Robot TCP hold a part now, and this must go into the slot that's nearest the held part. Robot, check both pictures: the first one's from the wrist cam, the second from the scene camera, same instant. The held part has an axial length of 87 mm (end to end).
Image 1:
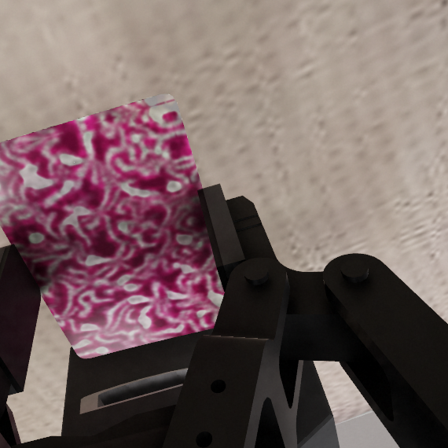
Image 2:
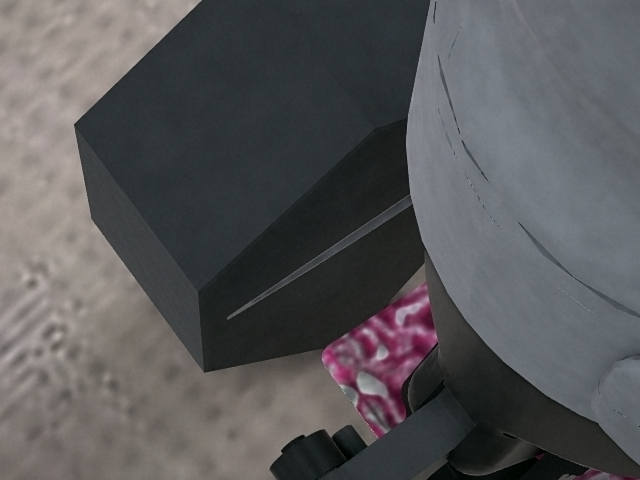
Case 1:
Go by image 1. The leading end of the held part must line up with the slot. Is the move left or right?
Right
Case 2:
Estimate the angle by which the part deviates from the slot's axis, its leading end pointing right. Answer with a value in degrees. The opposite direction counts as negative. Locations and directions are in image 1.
-1
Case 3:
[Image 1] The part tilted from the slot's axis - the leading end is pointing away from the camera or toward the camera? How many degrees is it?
0°
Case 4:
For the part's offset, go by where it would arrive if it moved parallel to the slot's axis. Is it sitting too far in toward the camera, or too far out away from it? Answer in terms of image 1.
Too far out away from it
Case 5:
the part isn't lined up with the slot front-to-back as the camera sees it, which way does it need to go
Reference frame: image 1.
forward, toward the camera
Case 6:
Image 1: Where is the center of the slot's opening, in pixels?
(182, 376)
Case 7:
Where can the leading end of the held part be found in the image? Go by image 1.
(160, 340)
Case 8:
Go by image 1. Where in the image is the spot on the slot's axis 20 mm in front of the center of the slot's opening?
(166, 340)
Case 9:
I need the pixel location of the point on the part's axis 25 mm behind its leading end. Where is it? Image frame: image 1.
(138, 290)
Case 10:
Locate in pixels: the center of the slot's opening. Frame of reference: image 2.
(364, 230)
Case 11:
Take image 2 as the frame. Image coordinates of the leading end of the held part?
(418, 286)
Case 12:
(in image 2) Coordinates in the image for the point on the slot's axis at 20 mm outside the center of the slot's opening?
(416, 296)
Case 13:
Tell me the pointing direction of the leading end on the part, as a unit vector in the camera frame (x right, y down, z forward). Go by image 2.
[-0.58, -0.76, 0.30]
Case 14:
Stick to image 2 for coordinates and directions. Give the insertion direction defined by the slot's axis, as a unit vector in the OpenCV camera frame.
[-0.58, -0.75, 0.30]
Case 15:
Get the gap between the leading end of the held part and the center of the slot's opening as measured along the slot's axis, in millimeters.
17.6 mm
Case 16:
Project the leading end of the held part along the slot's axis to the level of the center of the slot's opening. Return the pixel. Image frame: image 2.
(373, 228)
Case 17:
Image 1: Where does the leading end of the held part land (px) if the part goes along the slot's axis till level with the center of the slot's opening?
(174, 371)
